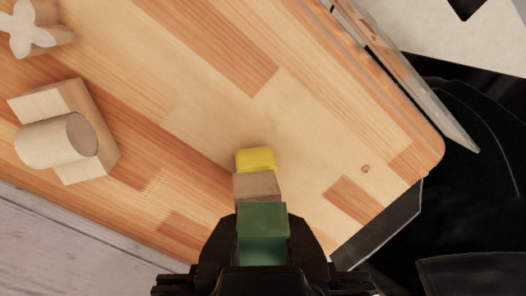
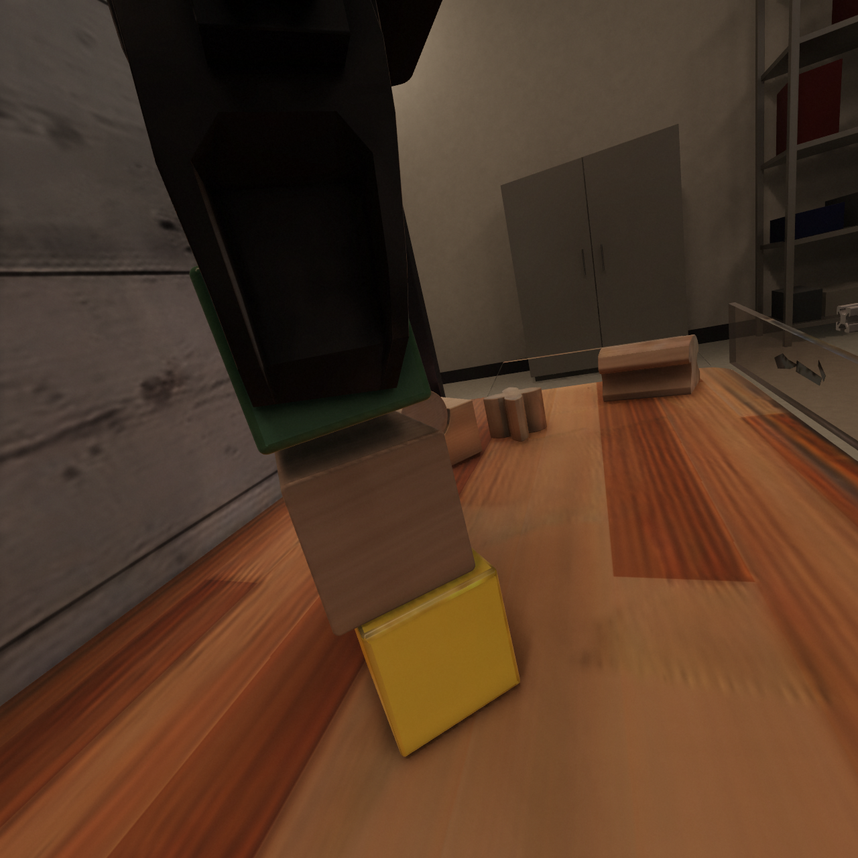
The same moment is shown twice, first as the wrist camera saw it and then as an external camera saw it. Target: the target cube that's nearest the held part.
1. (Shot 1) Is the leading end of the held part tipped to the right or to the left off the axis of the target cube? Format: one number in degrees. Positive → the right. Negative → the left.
7.2
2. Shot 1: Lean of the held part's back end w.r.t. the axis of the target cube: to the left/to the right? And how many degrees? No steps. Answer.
Left, 7.2°
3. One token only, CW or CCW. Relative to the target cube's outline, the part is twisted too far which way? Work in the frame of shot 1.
CW
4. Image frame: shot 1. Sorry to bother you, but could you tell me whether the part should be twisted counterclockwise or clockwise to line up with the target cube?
Counterclockwise
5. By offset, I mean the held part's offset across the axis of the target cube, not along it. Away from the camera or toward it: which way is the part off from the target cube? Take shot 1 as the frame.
away
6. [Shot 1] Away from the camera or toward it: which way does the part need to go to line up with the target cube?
toward
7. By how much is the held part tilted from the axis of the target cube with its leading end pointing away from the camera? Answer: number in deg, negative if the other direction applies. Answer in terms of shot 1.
-0.7
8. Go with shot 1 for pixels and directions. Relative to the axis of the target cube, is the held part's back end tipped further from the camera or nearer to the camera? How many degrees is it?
Further, 0.7°
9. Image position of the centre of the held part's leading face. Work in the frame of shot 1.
[262, 219]
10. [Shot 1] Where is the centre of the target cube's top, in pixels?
[258, 214]
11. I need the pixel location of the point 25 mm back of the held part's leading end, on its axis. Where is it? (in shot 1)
[262, 251]
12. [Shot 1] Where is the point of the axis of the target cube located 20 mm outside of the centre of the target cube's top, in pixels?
[262, 237]
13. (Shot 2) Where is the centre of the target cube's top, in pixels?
[348, 438]
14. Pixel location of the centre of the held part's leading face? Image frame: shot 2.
[342, 421]
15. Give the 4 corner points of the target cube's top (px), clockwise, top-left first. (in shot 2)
[272, 445], [393, 407], [444, 428], [278, 487]
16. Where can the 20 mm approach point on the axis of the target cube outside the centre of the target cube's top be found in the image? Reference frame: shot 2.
[318, 338]
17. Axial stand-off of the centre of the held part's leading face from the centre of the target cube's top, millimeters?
4.0 mm
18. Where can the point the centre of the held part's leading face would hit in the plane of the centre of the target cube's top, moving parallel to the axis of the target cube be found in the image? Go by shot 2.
[348, 440]
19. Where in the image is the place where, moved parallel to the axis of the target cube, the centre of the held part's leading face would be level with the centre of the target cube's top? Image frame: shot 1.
[261, 214]
